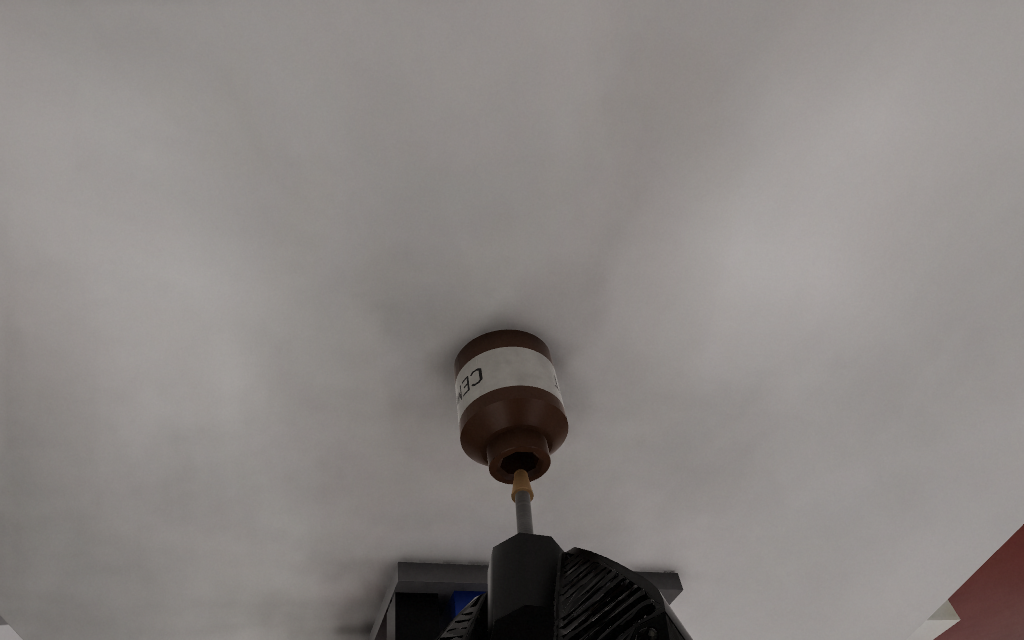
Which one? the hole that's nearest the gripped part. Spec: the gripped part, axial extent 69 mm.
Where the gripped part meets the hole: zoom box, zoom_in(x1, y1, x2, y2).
zoom_in(440, 420, 590, 570)
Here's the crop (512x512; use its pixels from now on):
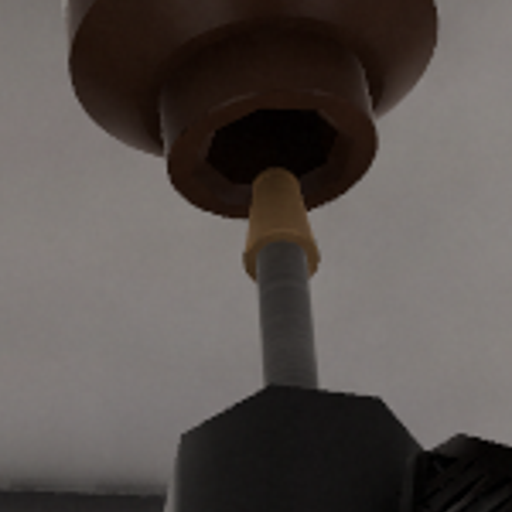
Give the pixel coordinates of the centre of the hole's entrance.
(273, 158)
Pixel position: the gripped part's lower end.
(274, 176)
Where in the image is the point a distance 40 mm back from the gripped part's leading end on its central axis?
(297, 460)
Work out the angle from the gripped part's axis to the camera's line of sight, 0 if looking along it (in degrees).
37 deg
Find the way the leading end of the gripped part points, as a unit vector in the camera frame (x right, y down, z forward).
[-0.04, -0.40, 0.91]
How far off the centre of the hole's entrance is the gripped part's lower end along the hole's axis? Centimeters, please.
0.3 cm
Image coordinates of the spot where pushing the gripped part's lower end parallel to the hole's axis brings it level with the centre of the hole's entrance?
(271, 156)
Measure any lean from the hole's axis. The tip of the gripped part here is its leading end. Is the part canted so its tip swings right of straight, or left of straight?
Right
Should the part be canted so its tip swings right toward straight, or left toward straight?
Left
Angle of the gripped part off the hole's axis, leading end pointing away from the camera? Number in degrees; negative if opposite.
18
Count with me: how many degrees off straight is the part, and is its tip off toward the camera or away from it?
18 degrees, away from the camera.
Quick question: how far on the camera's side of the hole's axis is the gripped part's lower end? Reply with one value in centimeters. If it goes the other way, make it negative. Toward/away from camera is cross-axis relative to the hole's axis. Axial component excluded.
0.0
